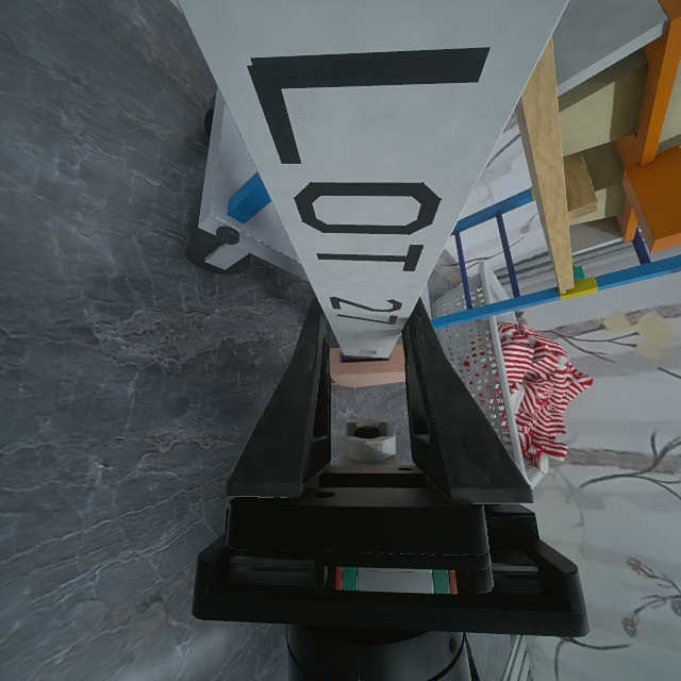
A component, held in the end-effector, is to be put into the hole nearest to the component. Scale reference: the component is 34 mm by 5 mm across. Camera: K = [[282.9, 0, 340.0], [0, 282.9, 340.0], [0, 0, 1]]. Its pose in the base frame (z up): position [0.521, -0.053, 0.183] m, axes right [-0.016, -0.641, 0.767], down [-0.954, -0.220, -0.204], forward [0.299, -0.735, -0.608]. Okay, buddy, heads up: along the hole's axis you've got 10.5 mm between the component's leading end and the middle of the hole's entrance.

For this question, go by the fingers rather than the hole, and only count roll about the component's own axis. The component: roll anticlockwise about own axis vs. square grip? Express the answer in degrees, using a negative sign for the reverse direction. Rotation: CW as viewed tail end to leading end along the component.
-5.6
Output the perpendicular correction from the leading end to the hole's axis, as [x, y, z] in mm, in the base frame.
[0.2, 0.9, -1.4]
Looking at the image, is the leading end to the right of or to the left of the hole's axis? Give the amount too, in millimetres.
Right, 2 mm
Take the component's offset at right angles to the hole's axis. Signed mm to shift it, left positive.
2 mm
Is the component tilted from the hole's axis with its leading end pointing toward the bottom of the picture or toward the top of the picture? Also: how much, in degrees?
Up, 4.6°
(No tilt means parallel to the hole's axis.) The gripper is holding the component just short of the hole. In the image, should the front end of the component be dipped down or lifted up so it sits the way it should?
down
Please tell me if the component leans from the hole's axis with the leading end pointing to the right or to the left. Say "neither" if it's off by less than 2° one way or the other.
neither
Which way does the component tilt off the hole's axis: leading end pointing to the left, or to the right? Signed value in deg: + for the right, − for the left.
-1.1
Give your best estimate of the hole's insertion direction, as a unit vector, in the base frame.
[0.01, -0.83, -0.55]
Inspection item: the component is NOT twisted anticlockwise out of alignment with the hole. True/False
True
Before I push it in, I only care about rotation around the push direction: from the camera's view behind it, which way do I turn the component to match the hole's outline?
Counterclockwise
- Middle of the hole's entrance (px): (364, 356)
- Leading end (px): (366, 353)
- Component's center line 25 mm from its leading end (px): (366, 347)
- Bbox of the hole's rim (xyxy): [341, 350, 388, 362]
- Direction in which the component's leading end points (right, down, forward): [0.09, 0.21, 0.97]
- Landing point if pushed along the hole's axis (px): (366, 356)
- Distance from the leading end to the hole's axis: 2 mm
